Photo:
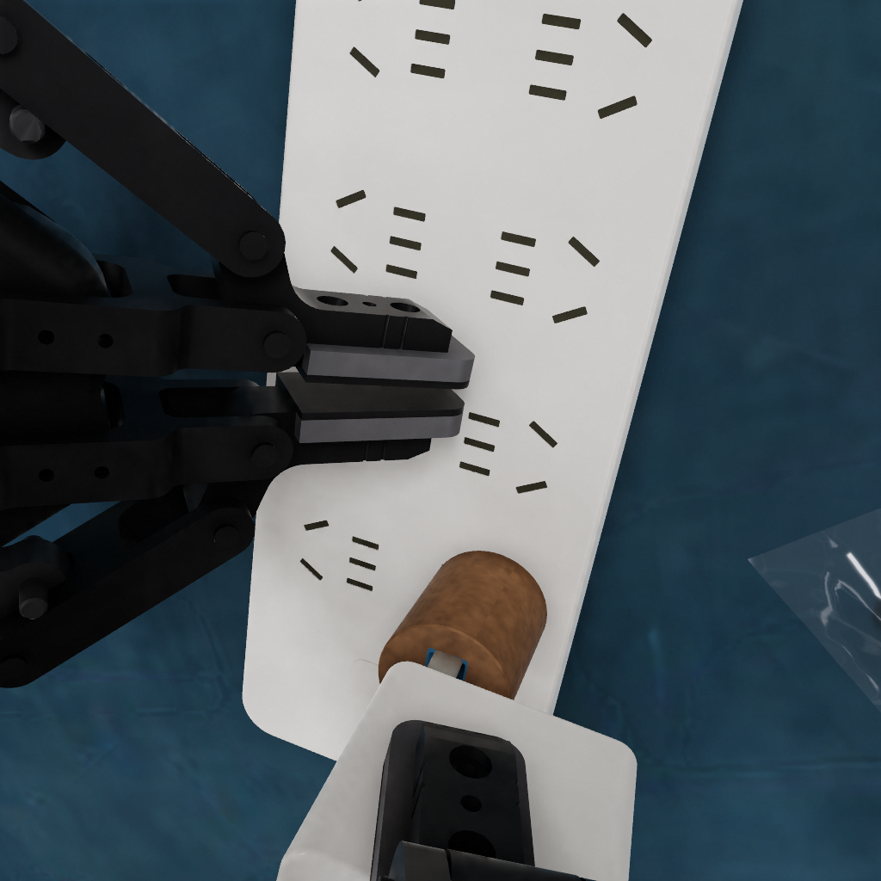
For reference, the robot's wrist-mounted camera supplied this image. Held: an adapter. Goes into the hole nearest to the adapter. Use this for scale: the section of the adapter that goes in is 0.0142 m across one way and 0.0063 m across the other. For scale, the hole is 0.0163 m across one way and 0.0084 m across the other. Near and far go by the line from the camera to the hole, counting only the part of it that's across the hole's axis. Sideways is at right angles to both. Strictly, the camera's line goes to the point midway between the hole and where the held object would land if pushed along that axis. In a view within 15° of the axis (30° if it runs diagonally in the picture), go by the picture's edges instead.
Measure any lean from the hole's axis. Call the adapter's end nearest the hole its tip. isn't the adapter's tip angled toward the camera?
no
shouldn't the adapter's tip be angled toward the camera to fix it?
yes
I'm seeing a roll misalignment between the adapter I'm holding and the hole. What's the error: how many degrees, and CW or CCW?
4.4° CW
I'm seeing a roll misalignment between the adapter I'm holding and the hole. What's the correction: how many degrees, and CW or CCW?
4.4° CCW
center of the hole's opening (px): [441, 687]
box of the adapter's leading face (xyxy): [420, 648, 463, 711]
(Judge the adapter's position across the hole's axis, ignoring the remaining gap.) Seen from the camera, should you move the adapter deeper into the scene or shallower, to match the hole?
Deeper
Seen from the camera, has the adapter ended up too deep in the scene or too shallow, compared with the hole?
Too shallow
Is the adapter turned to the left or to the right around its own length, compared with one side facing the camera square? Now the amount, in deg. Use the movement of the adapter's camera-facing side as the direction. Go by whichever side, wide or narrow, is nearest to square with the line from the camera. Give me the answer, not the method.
left, 6.0°
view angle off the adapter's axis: 37.1°
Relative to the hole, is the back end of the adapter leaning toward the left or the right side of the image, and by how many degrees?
Toward the right side, 3.3 degrees
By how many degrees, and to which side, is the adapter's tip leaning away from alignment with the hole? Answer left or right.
3.3 degrees, left
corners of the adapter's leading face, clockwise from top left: [435, 648], [463, 659], [447, 711], [420, 700]
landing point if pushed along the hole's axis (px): [446, 671]
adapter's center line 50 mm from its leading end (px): [363, 854]
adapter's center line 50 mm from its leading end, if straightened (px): [340, 857]
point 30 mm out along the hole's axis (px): [389, 780]
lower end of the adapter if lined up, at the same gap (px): [436, 695]
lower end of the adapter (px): [441, 680]
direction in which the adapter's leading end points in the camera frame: [0.26, -0.31, 0.91]
